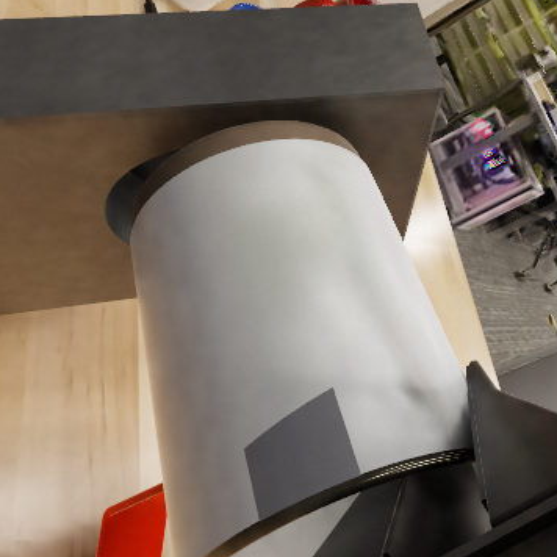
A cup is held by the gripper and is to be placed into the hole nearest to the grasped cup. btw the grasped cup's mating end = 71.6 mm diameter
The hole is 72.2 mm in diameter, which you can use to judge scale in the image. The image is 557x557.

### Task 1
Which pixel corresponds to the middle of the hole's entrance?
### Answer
[223, 209]
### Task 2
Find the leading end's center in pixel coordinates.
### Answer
[251, 196]
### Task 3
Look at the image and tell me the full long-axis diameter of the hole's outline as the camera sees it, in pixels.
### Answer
229
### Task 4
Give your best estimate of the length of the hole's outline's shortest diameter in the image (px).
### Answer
118
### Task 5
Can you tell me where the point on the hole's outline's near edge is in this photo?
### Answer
[216, 141]
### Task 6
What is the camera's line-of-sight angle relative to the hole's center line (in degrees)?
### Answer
58
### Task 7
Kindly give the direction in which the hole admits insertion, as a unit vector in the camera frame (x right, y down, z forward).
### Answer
[-0.20, -0.79, 0.58]
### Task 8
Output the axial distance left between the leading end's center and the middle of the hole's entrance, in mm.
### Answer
9.0
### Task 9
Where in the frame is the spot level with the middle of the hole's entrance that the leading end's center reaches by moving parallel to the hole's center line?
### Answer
[249, 172]
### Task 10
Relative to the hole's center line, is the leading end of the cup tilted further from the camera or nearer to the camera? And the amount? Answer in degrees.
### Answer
5 degrees further
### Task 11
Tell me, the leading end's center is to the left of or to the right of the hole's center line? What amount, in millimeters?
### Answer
8.8 mm right
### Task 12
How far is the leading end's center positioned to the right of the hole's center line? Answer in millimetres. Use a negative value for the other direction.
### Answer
8.8
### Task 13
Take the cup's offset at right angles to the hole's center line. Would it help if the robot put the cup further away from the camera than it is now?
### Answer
Yes
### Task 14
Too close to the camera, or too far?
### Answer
Too close.
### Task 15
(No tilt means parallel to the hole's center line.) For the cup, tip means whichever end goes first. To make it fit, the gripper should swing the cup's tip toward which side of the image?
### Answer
Right
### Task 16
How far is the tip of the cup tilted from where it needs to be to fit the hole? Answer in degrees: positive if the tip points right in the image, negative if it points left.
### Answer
-9°
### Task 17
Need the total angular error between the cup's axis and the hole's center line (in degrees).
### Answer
10
